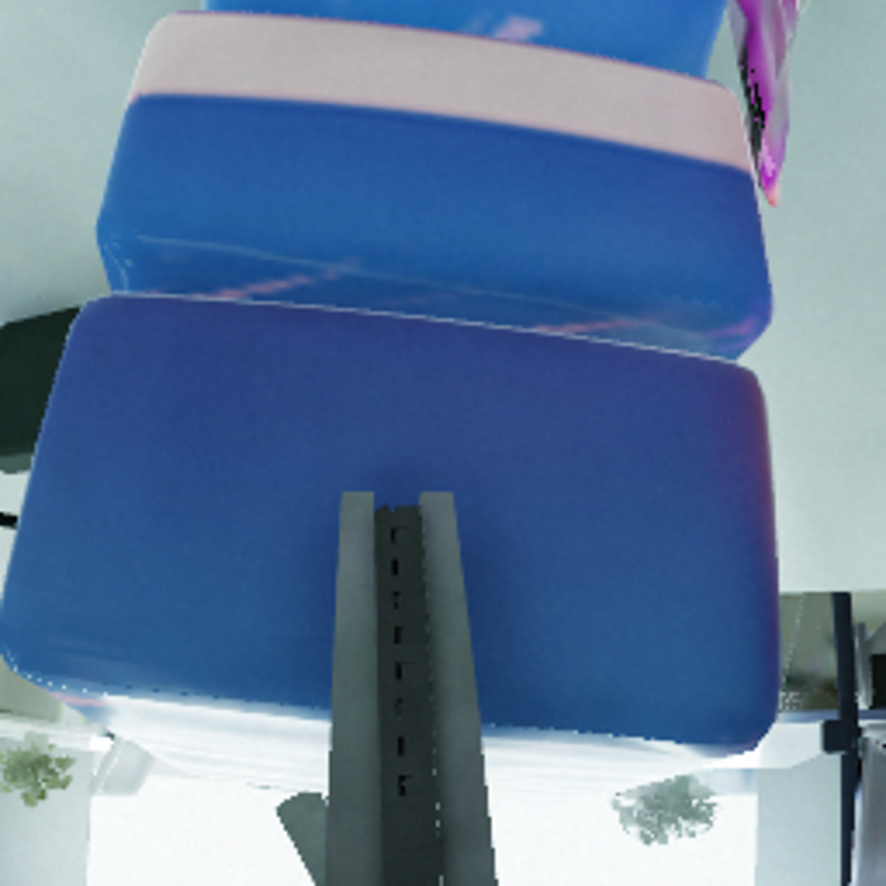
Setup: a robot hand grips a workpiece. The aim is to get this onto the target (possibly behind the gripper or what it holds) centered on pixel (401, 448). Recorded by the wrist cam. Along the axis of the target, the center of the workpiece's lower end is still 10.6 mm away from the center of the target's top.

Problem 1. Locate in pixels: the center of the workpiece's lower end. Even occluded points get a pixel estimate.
(402, 496)

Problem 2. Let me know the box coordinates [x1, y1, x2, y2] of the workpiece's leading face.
[109, 286, 737, 607]

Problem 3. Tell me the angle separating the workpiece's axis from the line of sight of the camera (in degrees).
67

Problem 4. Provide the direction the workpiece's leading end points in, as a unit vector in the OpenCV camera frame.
[0.09, -0.95, 0.31]

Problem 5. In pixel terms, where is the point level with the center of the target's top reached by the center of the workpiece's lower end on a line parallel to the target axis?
(404, 447)

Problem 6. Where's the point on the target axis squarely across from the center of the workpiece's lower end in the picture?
(399, 496)

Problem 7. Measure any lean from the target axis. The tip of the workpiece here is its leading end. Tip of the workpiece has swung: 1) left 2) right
2

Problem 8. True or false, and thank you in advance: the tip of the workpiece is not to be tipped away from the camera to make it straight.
True

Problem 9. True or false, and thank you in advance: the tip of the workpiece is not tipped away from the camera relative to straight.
False

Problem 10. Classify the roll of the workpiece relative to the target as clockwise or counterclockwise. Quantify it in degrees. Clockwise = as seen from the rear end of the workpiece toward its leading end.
4° counterclockwise

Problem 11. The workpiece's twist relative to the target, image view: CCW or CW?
CCW
